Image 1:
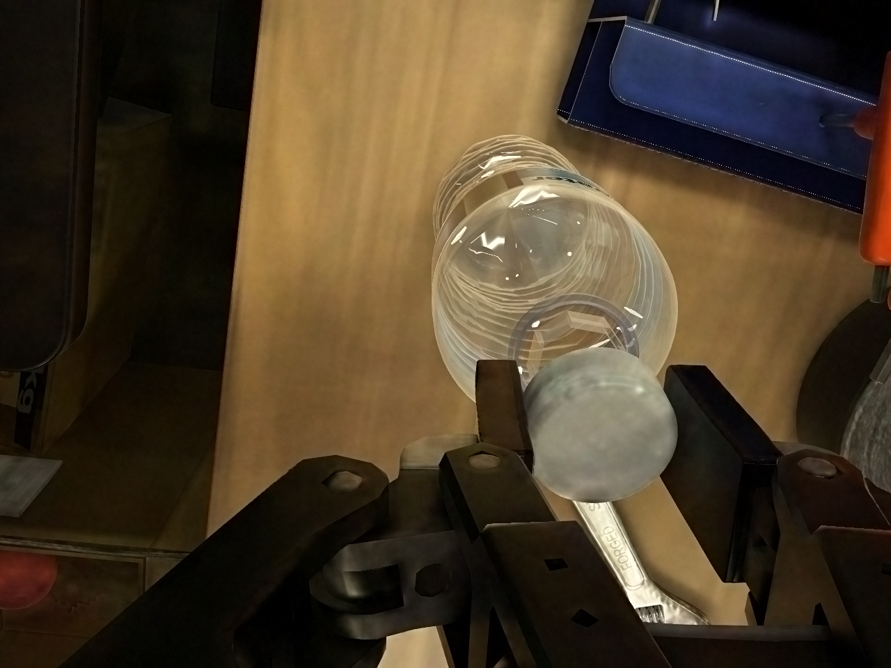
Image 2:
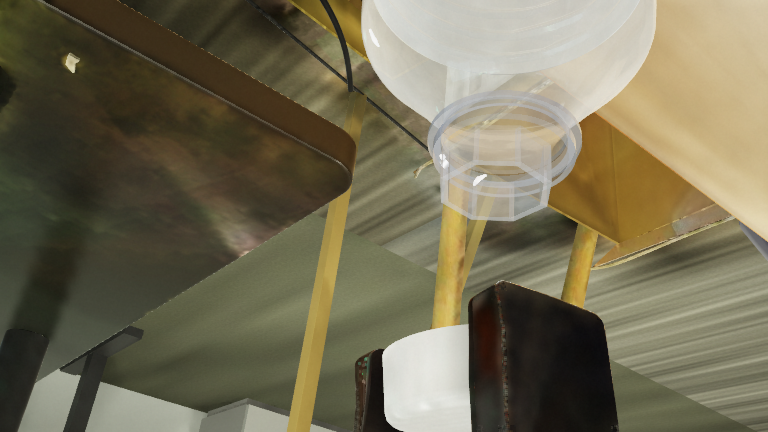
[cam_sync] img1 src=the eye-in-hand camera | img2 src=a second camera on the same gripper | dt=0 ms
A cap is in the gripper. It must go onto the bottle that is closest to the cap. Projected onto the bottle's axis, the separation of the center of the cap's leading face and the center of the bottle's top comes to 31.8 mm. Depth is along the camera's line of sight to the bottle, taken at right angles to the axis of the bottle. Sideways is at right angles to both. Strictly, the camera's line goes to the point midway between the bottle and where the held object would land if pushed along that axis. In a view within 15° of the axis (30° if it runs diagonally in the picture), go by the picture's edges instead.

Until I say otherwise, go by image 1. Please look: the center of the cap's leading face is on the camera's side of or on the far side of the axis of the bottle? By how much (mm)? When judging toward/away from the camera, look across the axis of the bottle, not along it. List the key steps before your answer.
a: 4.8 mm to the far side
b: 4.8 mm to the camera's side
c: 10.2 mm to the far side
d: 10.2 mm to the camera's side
Image 1: leading end at (590, 411), bottle at (579, 369)
Image 2: leading end at (461, 350), bottle at (494, 192)
Let g be the gap along the axis, d the offset away from image 1's camera, and s the offset to the right in image 1
s ≈ -0.8 mm
In image 1 it looks 7.7 mm out along the axis: 0.38 g + 0.92 d = 7.7
In image 2 it looks 26.3 mm out along the axis: 0.83 g + 0.13 d - 0.53 s = 26.3
Solving: g = 31.9 mm, d = -4.8 mm
=> b

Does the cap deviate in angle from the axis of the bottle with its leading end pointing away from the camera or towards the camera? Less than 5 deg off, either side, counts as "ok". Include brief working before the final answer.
If it were straight, the cap would be seen about 25° from end-on
It's seen about 36° from end-on
Its tail end leans 36 - 25 = 11° away from the camera, so its leading end points towards the camera
=> Towards
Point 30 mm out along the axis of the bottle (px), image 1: (601, 427)
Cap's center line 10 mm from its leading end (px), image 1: (600, 444)
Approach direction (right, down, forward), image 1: [0.00, -0.32, 0.95]
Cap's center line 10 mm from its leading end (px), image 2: (469, 410)
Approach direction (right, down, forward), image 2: [0.10, -0.85, 0.52]
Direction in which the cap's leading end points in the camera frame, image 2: [-0.08, -0.88, 0.46]
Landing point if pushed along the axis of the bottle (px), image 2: (469, 191)
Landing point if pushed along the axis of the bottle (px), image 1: (568, 351)
